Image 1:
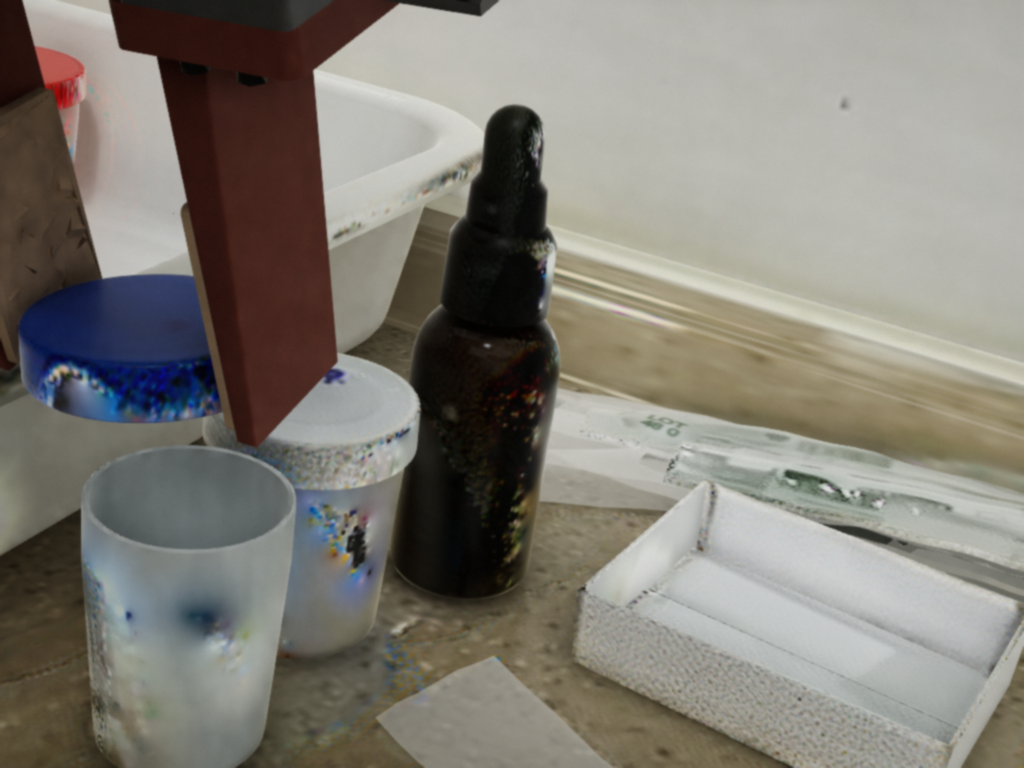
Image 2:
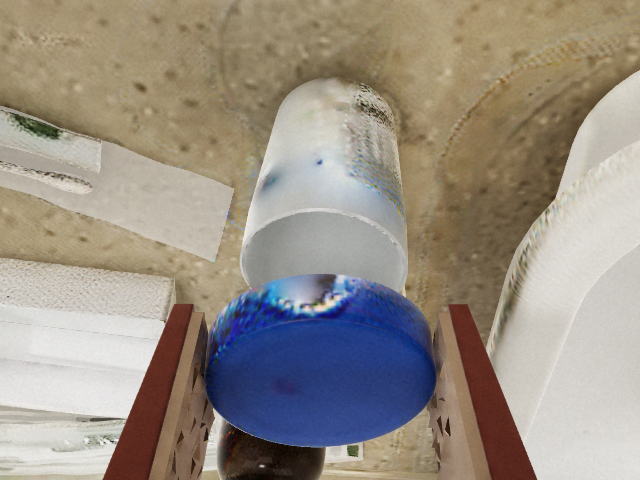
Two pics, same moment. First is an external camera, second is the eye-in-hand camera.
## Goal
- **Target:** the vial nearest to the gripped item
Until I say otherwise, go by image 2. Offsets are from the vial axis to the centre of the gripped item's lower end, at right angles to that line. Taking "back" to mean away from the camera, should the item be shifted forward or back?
back
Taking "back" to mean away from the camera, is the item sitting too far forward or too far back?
too far forward
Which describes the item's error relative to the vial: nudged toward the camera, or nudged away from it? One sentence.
It's nudged toward the camera.
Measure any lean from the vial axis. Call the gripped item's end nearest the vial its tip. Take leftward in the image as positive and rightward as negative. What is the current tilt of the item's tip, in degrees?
5°
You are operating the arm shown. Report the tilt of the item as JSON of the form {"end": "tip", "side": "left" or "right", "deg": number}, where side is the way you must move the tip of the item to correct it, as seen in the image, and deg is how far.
{"end": "tip", "side": "right", "deg": 5}
